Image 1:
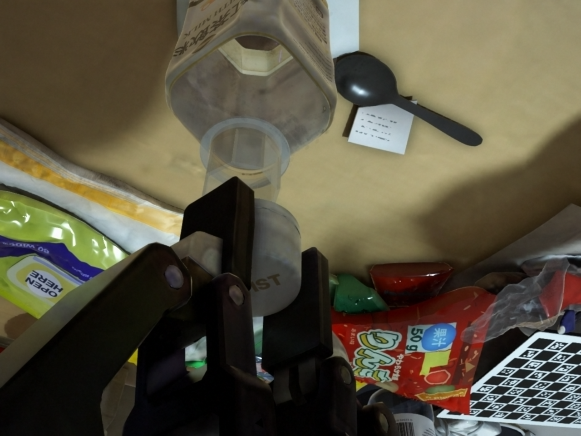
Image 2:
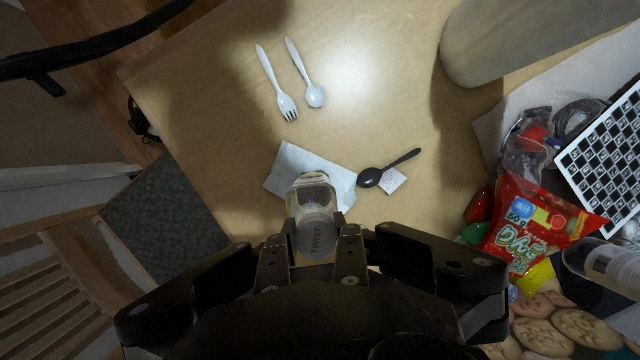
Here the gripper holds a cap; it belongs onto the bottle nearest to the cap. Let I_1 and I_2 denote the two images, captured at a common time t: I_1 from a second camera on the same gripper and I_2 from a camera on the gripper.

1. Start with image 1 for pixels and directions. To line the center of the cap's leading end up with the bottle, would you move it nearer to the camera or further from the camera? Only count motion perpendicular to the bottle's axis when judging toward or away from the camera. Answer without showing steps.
Nearer
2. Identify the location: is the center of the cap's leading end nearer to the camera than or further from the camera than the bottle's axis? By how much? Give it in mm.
Further, 2.7 mm
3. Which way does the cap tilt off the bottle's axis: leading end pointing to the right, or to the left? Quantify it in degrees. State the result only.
Left, 3°
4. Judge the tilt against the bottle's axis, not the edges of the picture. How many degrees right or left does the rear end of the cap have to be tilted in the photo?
3° left.
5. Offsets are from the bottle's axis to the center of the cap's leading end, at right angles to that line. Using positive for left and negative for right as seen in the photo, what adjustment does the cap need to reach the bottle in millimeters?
+4.7 mm
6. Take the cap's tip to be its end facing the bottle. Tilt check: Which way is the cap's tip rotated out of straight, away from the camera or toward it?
The tip is rotated 3° away from the camera.
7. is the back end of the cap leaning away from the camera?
no
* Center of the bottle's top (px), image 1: (240, 192)
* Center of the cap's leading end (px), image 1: (250, 236)
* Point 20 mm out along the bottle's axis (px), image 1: (235, 235)
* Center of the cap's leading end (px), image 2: (316, 231)
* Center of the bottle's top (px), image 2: (310, 226)
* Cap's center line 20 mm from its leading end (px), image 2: (316, 240)
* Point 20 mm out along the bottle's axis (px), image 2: (310, 235)
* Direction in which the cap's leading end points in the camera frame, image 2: [-0.01, -0.07, 1.00]
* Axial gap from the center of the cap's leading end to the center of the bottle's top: 17.3 mm
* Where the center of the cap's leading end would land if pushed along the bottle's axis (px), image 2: (316, 223)
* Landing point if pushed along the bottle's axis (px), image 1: (253, 199)
